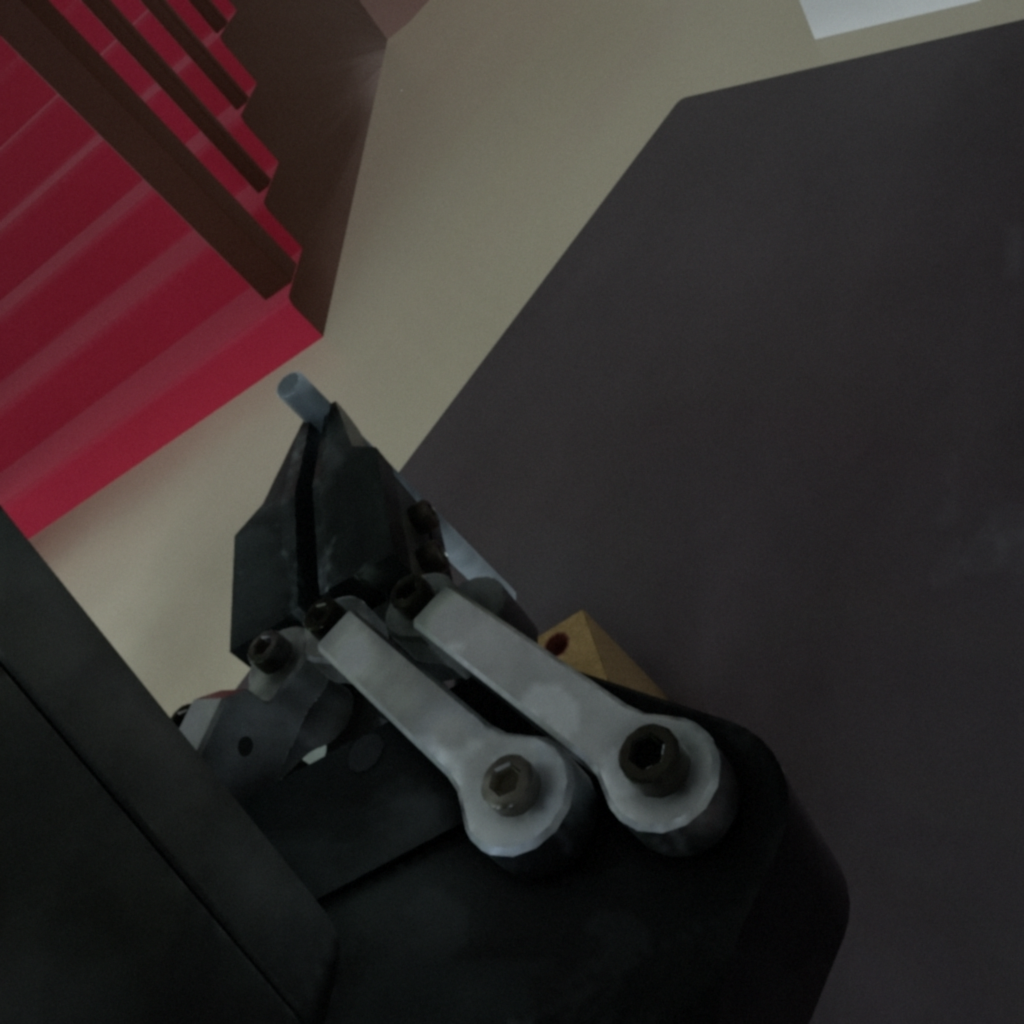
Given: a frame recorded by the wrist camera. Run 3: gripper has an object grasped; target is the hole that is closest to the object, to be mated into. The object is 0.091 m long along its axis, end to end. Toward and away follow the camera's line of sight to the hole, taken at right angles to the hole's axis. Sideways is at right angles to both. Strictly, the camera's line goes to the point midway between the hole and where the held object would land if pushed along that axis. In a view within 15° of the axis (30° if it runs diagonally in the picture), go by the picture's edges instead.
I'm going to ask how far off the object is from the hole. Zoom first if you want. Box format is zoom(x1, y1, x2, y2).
zoom(410, 500, 580, 670)
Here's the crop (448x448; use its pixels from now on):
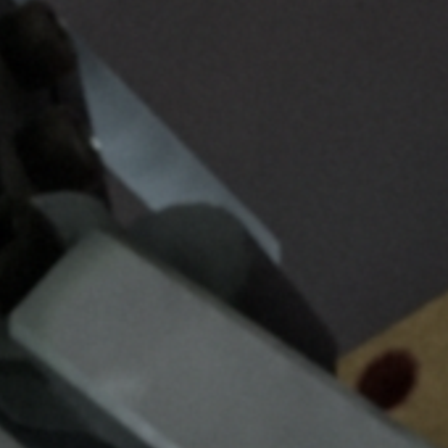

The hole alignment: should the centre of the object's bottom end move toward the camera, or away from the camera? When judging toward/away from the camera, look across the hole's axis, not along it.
toward

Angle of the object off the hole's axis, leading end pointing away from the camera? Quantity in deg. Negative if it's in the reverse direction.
+11

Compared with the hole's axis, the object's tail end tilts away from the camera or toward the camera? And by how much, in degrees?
toward, 11°

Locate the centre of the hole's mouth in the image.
(386, 382)

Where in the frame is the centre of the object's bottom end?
(254, 262)

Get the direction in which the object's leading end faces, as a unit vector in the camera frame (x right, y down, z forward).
[0.44, 0.51, 0.74]

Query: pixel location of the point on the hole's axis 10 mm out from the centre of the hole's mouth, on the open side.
(333, 332)

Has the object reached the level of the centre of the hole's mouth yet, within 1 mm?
no

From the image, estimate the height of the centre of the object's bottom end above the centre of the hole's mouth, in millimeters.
20.0 mm

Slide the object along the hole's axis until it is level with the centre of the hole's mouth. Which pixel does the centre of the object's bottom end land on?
(362, 364)
